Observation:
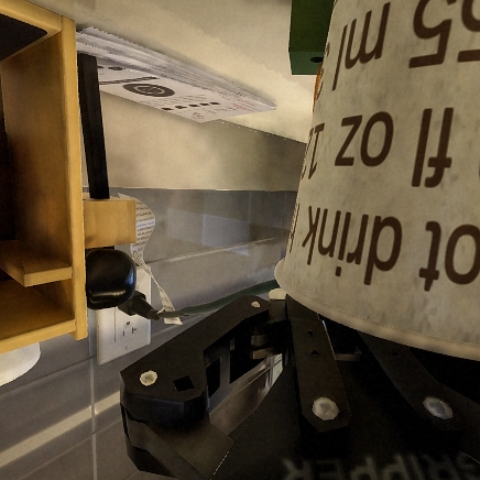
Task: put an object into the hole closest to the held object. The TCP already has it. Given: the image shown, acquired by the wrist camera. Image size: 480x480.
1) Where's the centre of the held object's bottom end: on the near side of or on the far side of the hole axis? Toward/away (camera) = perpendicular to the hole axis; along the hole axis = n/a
Near side
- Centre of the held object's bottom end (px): [323, 62]
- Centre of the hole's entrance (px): [317, 59]
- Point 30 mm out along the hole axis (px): [311, 131]
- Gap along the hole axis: 1.6 mm
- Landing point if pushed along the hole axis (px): [323, 58]
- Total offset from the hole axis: 3.1 mm
